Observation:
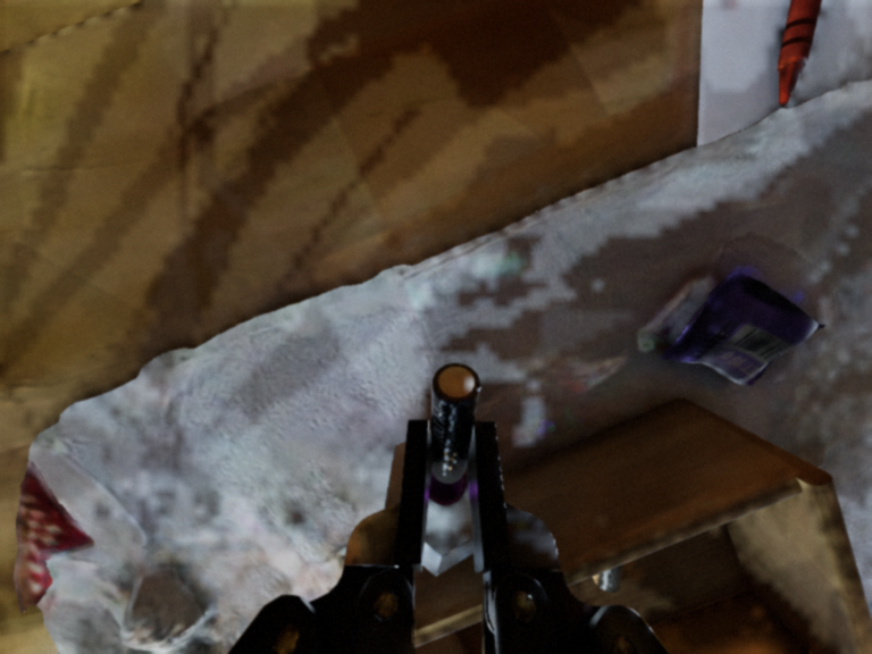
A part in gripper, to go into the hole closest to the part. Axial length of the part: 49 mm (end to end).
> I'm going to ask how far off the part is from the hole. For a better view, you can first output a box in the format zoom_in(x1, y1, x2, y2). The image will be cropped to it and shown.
zoom_in(310, 370, 500, 560)
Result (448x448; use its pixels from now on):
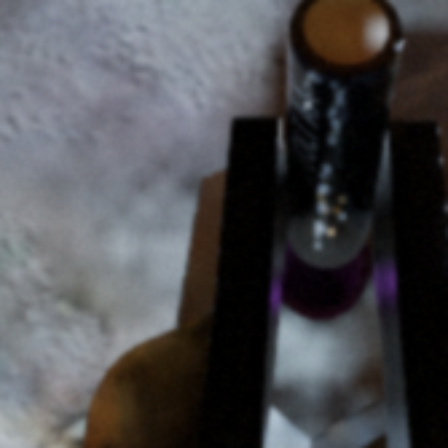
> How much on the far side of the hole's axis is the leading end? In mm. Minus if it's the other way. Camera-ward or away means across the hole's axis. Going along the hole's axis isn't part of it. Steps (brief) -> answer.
Leading end at (326, 226), hole at (317, 259)
Gap along the axis ≈ 16.5 mm
Pushed straight in, it lands at (317, 270)
Its miss has a component of 10.4 px nearer to the camera
Scale that way ≈ 5.91 px/mm
Offset = 10.4 / 5.91 = 1.8 mm
So: -1.8
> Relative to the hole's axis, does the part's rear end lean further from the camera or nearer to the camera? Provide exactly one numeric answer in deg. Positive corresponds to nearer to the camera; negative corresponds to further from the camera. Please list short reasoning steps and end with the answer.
If it were straight, the part would be seen about 25° from end-on
It's seen about 24° from end-on
Its rear end leans 25 - 24 = 1° nearer to the camera, so its leading end points further from the camera
So: 1
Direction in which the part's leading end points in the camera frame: [-0.05, 0.75, 0.66]
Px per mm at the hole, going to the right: 5.8
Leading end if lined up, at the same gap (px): (326, 215)
